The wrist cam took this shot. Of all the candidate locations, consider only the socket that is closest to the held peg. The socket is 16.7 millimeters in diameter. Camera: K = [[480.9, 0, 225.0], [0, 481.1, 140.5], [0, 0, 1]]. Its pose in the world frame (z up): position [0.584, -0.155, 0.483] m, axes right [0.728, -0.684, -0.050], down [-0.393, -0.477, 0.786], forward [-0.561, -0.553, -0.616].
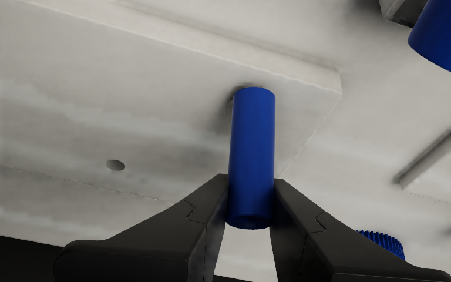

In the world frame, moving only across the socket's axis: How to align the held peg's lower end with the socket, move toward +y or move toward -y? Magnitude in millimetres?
6.0 mm -y
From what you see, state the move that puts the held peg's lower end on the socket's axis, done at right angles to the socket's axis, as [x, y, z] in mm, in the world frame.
[-9.7, -6.0, 0.0]
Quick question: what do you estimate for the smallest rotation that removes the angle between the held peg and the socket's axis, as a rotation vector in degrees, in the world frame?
[-8, 8, 0]
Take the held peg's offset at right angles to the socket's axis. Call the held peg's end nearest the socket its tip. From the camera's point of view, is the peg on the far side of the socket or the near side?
The near side
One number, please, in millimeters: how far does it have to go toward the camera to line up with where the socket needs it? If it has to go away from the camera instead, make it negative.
-10.9 mm
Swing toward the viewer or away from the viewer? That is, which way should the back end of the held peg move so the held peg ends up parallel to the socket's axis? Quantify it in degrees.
11° toward
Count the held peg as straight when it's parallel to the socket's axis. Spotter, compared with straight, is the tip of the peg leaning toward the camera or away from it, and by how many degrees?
Toward the camera, 11°
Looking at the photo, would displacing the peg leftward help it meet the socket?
Yes
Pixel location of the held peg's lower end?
(254, 97)
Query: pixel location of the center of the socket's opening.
(245, 112)
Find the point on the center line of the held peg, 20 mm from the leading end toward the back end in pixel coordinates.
(252, 144)
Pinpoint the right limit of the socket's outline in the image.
(267, 112)
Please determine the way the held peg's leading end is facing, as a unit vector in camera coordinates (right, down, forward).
[0.06, -0.89, 0.45]
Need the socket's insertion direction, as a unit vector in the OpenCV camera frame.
[0.05, -0.79, 0.62]
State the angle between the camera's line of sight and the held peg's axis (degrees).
58
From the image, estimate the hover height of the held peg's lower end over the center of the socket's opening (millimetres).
2.3
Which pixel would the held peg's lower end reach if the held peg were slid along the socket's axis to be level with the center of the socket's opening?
(254, 93)
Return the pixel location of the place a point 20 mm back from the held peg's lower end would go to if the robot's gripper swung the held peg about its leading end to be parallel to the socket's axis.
(253, 139)
